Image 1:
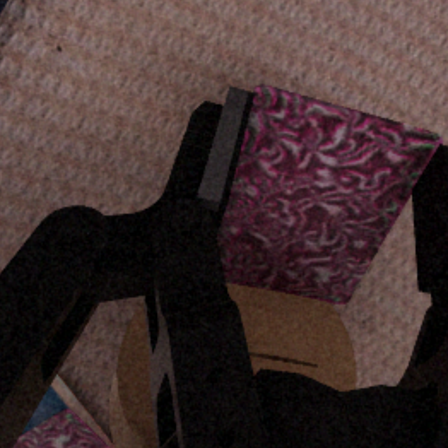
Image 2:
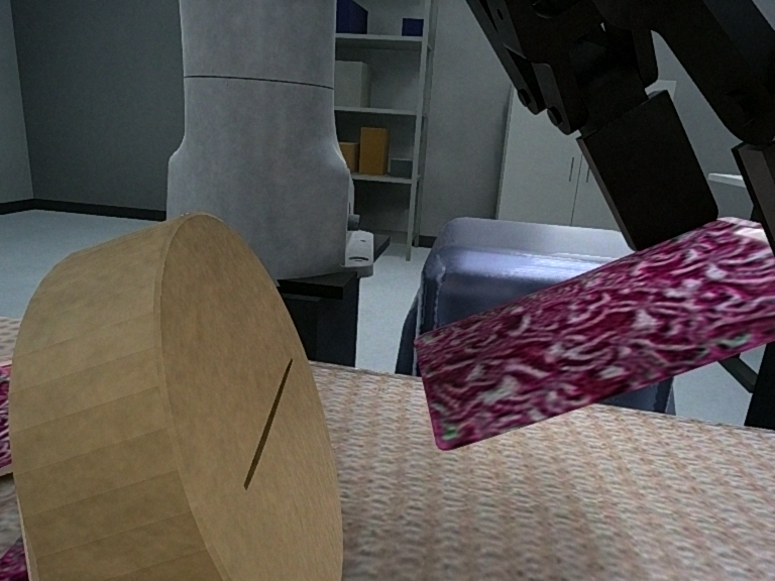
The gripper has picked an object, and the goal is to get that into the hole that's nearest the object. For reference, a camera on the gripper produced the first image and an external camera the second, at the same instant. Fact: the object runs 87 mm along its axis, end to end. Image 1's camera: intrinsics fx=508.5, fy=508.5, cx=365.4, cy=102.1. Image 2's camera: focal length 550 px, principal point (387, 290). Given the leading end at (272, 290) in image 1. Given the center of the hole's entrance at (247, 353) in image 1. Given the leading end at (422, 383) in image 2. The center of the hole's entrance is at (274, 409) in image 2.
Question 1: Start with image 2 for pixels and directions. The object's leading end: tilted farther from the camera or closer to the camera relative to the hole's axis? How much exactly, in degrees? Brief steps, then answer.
If it were straight, the object would be seen about 87° from end-on
It's seen about 86° from end-on
Its tail end leans 87 - 86 = 1° closer to the camera, so its leading end points farther from the camera
So: Farther, 1 degree
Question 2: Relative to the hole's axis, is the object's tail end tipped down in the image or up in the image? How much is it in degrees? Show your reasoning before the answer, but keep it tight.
Leading end at (422, 383)
50 mm back along its center line: (642, 301)
If it were straight, that would be at (645, 313)
The difference has a component of 12.6 px up in the image
At about 4.75 px/mm, that's 12.6 / 4.75 = 2.7 mm
Its tail end leans asin(2.7 / 50) = 3° that way, so its leading end points down in the image
So: Up, 3 degrees
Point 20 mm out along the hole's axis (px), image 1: (260, 322)
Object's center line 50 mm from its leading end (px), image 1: (314, 199)
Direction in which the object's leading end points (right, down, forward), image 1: [-0.36, 0.77, 0.52]
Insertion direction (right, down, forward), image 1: [-0.36, 0.80, 0.48]
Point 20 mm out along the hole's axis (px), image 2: (359, 382)
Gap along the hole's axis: 33.1 mm
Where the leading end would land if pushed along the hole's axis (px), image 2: (281, 427)
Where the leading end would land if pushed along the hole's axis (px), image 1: (250, 342)
